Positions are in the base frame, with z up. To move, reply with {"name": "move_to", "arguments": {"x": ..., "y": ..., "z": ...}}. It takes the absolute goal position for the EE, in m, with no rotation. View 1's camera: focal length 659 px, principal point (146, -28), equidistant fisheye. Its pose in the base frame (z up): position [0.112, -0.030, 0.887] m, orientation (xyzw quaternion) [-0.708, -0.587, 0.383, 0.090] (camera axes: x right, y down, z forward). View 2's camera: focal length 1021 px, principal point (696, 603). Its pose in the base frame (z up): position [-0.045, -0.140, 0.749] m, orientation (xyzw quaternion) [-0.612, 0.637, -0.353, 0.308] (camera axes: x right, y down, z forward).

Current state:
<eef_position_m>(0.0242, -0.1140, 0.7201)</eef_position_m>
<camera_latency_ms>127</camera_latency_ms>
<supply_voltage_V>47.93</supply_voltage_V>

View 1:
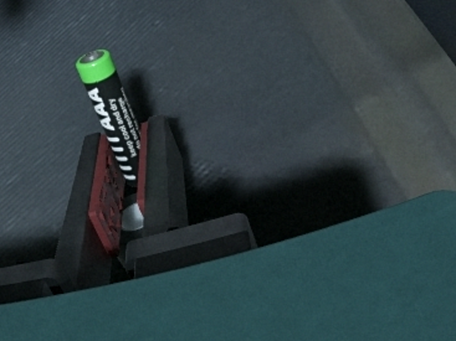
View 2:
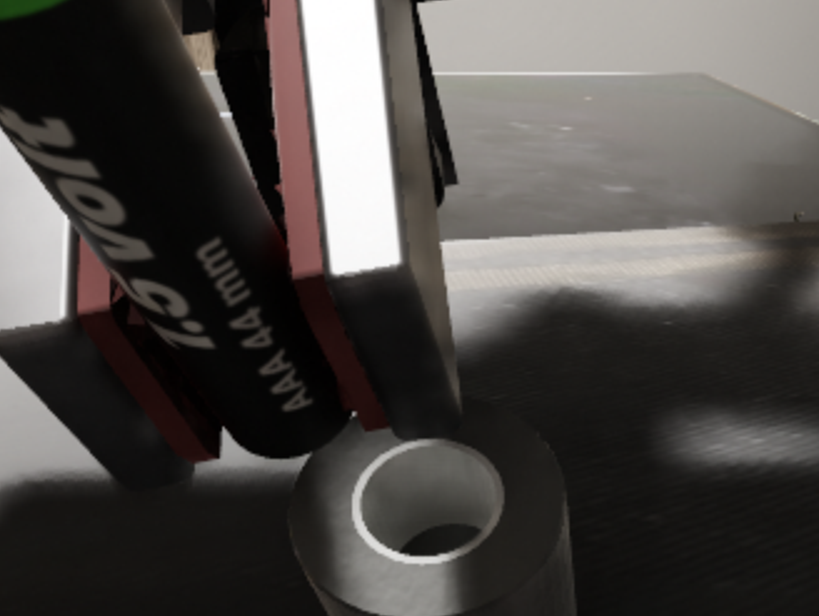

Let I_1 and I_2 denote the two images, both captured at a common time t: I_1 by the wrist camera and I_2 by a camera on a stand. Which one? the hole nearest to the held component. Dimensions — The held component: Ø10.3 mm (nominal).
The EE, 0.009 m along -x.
{"name": "move_to", "arguments": {"x": 0.0152, "y": -0.1140, "z": 0.7201}}
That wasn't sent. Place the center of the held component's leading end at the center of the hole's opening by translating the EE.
{"name": "move_to", "arguments": {"x": 0.0316, "y": -0.1222, "z": 0.7078}}
